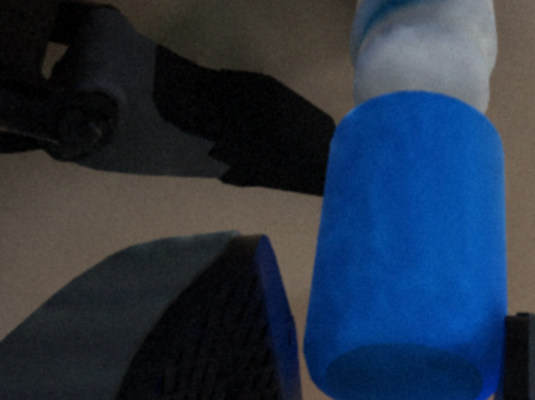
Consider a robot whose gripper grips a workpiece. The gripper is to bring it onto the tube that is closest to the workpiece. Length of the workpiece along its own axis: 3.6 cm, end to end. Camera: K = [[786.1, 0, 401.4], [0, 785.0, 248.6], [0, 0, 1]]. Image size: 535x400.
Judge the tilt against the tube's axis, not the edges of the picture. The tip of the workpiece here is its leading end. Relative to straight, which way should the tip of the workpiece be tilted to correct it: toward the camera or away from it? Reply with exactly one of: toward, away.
away
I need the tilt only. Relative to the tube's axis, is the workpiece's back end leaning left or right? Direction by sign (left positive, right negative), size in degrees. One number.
0
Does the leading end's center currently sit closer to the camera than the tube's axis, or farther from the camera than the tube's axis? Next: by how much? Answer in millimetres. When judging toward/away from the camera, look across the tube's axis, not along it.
0.4 mm farther
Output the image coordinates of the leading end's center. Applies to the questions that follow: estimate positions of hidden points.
(416, 155)
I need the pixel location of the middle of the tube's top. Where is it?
(420, 97)
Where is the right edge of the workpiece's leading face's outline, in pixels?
(503, 160)
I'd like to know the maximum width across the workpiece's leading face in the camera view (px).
173
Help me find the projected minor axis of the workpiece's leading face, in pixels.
121
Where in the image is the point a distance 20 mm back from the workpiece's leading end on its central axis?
(410, 269)
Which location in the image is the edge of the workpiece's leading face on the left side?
(330, 151)
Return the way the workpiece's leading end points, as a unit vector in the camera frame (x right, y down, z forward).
[0.05, -0.80, 0.60]
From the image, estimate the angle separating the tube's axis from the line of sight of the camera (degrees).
28
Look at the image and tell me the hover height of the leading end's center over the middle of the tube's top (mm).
16.8
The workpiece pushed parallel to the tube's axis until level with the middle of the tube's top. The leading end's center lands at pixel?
(419, 99)
